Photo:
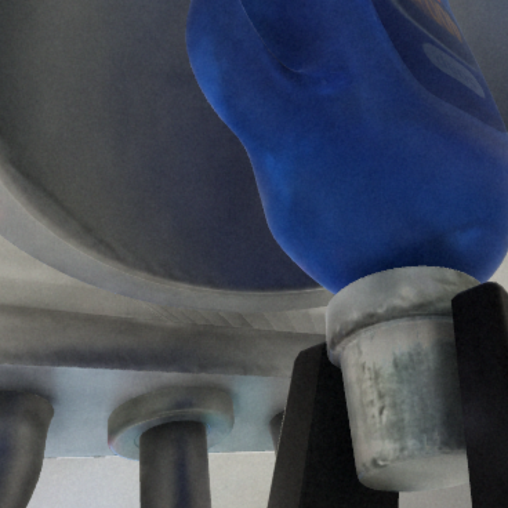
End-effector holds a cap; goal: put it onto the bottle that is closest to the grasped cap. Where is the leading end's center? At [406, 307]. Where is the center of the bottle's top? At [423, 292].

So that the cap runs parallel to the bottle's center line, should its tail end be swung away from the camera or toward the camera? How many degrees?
toward, 1°
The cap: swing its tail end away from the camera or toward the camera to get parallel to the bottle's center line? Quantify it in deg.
toward, 1°
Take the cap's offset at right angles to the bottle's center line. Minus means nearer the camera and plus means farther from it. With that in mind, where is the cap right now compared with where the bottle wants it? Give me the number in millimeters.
-2.5 mm
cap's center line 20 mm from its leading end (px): [424, 440]
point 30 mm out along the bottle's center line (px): [490, 484]
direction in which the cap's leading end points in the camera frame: [-0.09, -0.76, 0.64]
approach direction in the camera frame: [-0.24, -0.72, 0.65]
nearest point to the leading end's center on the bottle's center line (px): [428, 307]
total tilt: 9°
